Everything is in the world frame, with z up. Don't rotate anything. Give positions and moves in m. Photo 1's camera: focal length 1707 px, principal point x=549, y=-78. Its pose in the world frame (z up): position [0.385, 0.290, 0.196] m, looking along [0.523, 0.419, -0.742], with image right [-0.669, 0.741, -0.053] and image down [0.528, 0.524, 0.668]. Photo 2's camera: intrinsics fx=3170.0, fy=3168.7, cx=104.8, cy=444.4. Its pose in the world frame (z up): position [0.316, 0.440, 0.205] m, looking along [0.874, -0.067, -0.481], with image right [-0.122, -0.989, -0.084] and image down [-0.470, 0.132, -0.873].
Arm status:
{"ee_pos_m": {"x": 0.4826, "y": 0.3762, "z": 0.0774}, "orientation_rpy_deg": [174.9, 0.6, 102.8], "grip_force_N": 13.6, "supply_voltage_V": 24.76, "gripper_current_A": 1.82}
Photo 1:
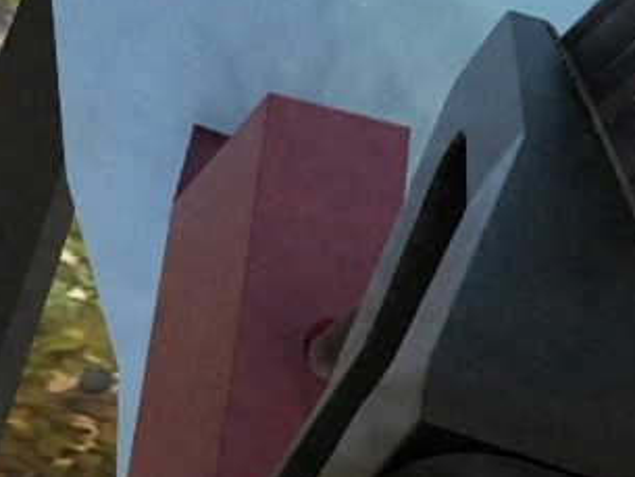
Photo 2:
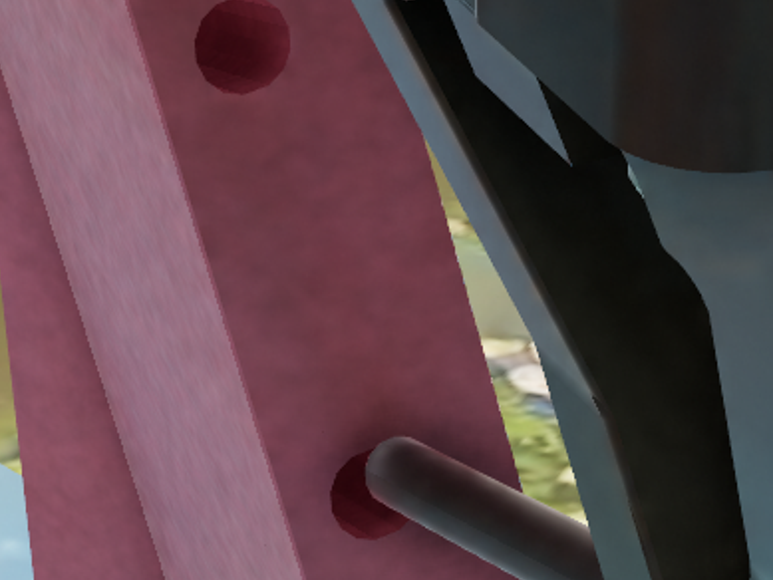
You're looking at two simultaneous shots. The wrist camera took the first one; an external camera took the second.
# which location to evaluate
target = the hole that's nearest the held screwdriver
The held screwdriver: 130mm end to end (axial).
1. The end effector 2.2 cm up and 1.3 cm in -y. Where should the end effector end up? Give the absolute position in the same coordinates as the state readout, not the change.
{"x": 0.4826, "y": 0.3632, "z": 0.0994}
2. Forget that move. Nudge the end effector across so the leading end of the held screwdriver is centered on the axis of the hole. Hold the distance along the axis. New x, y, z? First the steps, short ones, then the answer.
Now at {"x": 0.4826, "y": 0.3762, "z": 0.0774}
Move by {"x": -0.0008, "y": 0.0009, "z": -0.0026}
x: 0.4826 - 0.0008 = 0.4818
y: 0.3762 + 0.0009 = 0.3771
z: 0.0774 - 0.0026 = 0.0748
Answer: {"x": 0.4818, "y": 0.3771, "z": 0.0748}
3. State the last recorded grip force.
13.6 N
